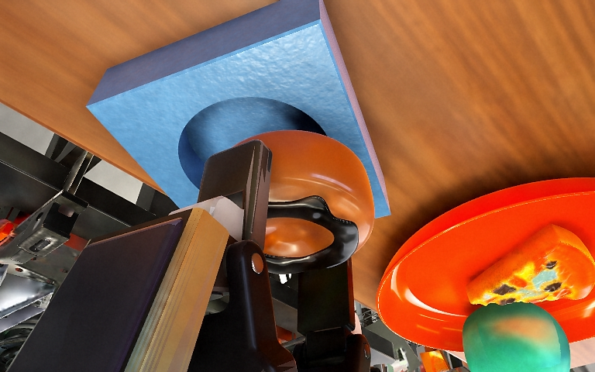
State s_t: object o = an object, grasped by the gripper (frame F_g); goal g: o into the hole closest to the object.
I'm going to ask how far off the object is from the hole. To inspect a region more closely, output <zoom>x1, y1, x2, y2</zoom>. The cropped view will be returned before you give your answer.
<zoom>170, 22, 520, 372</zoom>
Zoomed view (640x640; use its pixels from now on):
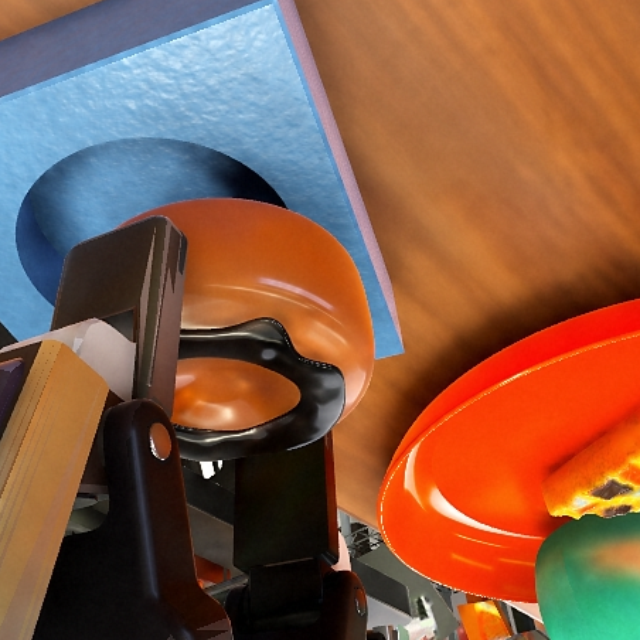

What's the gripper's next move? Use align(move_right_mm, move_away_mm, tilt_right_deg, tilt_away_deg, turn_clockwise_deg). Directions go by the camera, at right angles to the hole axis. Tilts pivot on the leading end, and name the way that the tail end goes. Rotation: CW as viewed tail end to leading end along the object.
align(-13.5, -0.3, -2, -3, 0)
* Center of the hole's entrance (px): [158, 254]
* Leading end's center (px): [218, 295]
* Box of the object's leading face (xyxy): [79, 193, 357, 374]
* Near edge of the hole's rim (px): [160, 137]
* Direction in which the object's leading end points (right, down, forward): [-0.02, -0.77, 0.64]
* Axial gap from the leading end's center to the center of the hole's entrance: 11.0 mm
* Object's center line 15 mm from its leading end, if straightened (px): [217, 351]
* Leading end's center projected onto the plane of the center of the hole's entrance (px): [219, 259]
